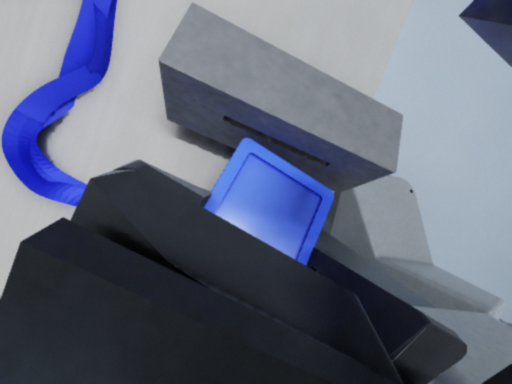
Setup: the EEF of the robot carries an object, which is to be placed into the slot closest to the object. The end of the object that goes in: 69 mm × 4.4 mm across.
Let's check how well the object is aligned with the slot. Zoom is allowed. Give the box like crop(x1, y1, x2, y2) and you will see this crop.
crop(190, 100, 420, 330)
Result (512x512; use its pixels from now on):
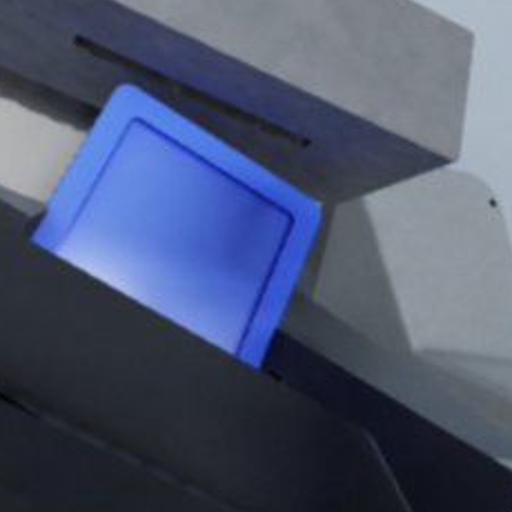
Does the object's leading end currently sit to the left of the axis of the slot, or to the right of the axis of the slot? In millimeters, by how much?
11.6 mm right
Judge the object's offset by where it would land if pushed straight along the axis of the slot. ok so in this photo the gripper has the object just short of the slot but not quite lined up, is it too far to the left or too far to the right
too far to the right
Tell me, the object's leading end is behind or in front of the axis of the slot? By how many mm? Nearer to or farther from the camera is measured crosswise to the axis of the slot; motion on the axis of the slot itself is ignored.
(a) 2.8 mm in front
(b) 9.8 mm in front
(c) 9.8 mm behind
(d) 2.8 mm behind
c
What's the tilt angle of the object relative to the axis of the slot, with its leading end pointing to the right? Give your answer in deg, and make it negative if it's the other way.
+9
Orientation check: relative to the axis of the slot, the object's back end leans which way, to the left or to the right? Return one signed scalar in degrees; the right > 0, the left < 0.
-9
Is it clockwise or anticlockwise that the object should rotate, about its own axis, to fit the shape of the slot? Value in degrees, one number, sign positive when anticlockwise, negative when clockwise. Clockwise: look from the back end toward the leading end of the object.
+1
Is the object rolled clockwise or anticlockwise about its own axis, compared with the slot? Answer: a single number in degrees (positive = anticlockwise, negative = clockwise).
-1
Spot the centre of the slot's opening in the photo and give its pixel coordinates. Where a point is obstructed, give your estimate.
[196, 95]
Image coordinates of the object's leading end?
[225, 146]
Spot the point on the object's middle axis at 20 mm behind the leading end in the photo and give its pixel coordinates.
[195, 206]
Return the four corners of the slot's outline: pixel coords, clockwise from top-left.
[76, 34], [313, 141], [302, 148], [73, 45]
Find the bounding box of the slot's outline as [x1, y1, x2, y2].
[73, 34, 313, 148]
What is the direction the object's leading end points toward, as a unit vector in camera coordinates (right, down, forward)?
[0.44, -0.84, 0.30]
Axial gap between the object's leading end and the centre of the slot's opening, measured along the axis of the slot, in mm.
7.4 mm
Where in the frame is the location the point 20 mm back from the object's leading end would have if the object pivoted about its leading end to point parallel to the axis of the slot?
[206, 210]
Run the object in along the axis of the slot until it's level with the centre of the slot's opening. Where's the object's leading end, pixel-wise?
[231, 124]
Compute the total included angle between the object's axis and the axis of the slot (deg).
9
